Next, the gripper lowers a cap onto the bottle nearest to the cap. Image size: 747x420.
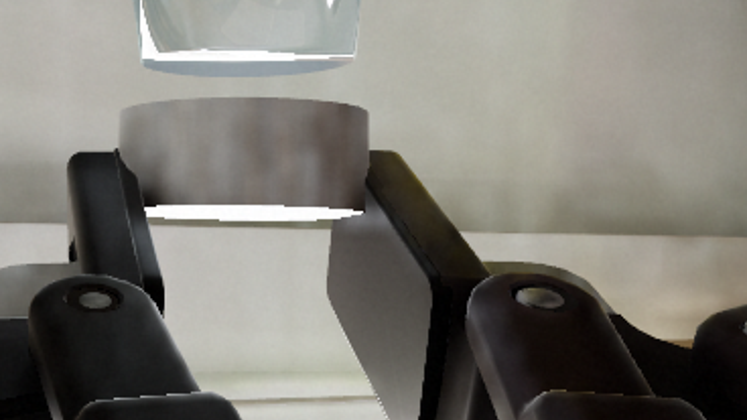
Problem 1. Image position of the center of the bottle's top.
(247, 61)

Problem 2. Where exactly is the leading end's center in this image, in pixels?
(241, 114)

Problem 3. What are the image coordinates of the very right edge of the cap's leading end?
(368, 113)

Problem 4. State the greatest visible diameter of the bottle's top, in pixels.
217

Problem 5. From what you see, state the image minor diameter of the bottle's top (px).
34

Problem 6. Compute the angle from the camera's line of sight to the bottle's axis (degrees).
80.8

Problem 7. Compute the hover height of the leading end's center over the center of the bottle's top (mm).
6

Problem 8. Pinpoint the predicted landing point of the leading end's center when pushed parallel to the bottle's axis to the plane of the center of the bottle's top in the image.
(240, 66)

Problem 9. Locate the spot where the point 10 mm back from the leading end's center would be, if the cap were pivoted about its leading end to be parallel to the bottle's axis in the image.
(242, 196)

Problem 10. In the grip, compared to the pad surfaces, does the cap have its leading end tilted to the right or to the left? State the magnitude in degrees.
1.2° right

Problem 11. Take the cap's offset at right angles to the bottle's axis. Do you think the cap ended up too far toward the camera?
No
